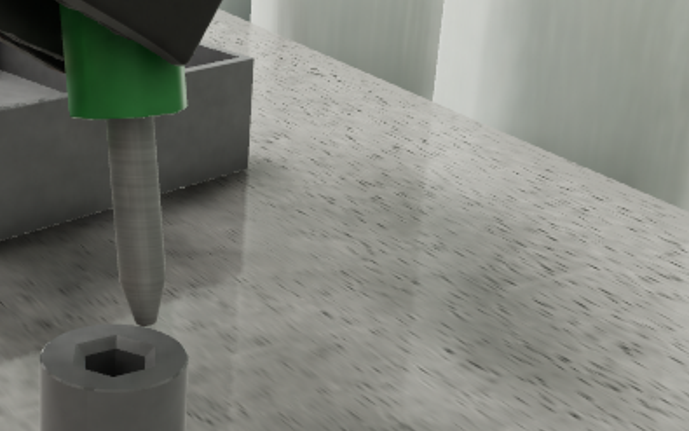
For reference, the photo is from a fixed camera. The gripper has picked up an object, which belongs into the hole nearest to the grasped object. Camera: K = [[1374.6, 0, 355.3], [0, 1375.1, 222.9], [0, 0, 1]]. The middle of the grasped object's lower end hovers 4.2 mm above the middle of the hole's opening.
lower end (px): [146, 324]
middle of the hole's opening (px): [114, 355]
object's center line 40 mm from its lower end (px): [124, 58]
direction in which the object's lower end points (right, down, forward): [0.05, 0.98, 0.19]
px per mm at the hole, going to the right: 6.8
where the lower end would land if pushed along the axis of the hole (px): [145, 348]

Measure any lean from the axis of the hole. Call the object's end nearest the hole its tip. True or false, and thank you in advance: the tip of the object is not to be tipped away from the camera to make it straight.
False

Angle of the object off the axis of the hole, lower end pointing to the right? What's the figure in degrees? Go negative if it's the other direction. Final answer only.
+6

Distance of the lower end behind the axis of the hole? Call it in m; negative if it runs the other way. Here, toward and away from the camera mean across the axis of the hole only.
+0.0023

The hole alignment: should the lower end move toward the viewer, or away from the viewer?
toward
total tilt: 13 degrees
